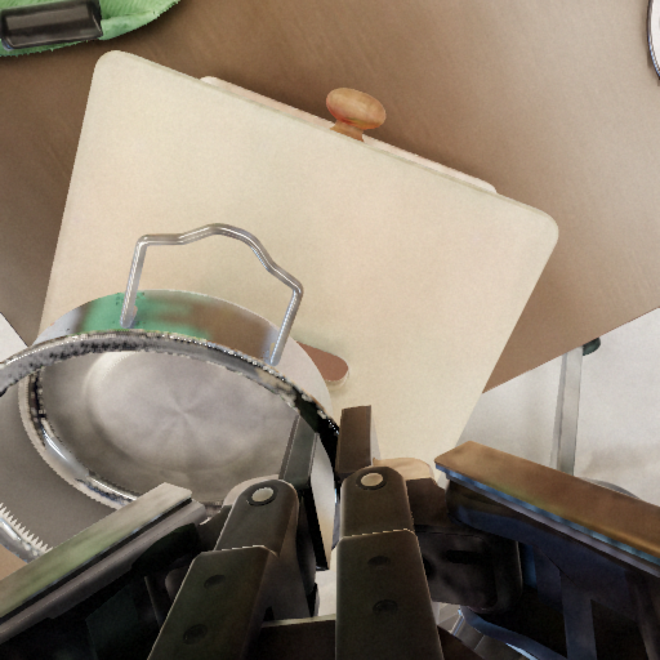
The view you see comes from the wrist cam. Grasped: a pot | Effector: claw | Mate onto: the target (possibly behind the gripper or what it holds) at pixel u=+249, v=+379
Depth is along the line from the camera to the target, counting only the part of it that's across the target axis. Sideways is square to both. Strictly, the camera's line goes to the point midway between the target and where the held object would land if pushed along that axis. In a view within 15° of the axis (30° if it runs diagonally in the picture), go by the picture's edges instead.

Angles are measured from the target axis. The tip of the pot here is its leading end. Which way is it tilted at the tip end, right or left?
left
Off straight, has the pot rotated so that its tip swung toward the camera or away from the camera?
Toward the camera
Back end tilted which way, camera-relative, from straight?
Away from the camera.
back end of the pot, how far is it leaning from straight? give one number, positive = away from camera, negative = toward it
+10°
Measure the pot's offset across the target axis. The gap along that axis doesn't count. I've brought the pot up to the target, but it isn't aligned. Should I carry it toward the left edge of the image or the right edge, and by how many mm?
The right edge, 13.0 mm
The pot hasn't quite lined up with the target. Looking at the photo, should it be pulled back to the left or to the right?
It should be pulled back to the right.
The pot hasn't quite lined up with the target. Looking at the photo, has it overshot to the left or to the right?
It has overshot to the left.
